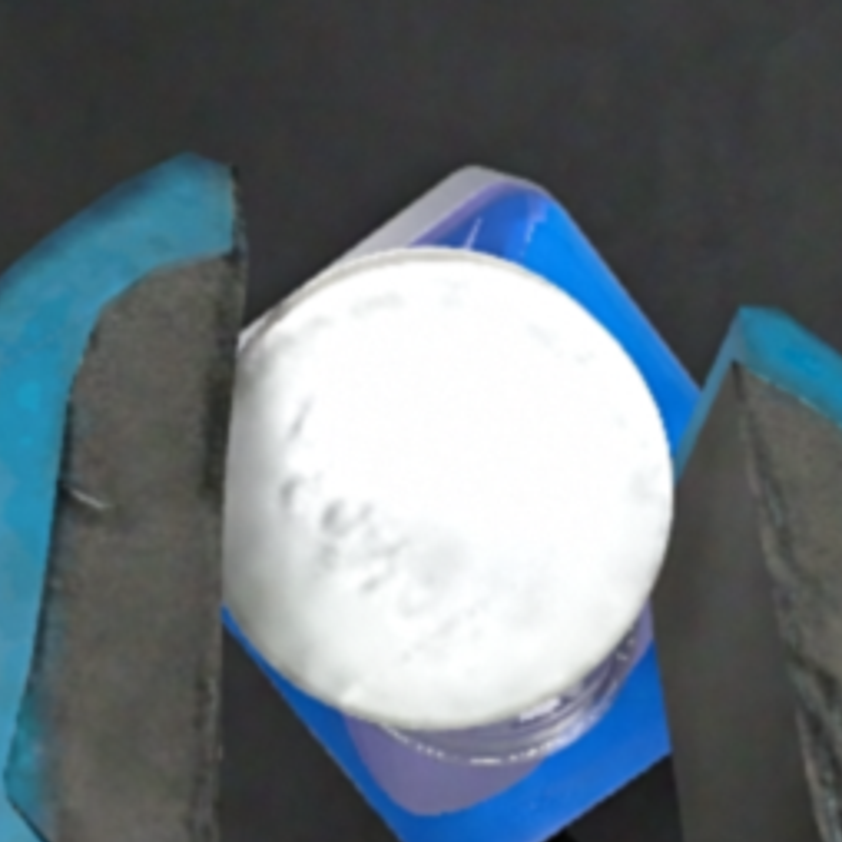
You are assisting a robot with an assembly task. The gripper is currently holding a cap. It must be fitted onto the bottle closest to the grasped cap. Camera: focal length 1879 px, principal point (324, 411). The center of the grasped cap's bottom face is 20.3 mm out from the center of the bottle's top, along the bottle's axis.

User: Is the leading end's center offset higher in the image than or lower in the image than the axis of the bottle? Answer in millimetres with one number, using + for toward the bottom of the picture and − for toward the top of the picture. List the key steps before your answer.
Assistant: Leading end at (426, 464), bottle at (479, 619)
Gap along the axis ≈ 20.3 mm
Pushed straight on, it lands at (423, 432)
Its miss has a component of 186.7 px toward the top of the picture
Scale that way ≈ 9.36 px/mm
Offset = 186.7 / 9.36 = 19.9 mm
Answer: -19.9

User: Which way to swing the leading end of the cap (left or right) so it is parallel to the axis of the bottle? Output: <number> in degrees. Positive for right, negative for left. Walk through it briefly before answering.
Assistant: Leading end at (426, 464)
20 mm back along its center line: (432, 495)
If it were straight, that would be at (430, 505)
The difference has a component of 1.7 px right
At about 12.07 px/mm, that's 1.7 / 12.07 = 0.1 mm
Its back end leans asin(0.1 / 20) = 0° that way
Answer: 0

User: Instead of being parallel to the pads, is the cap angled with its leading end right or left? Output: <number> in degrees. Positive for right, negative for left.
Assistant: 5

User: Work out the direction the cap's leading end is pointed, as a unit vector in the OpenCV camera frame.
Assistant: [0.03, -0.10, 0.99]

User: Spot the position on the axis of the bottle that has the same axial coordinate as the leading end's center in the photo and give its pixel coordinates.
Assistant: (488, 672)
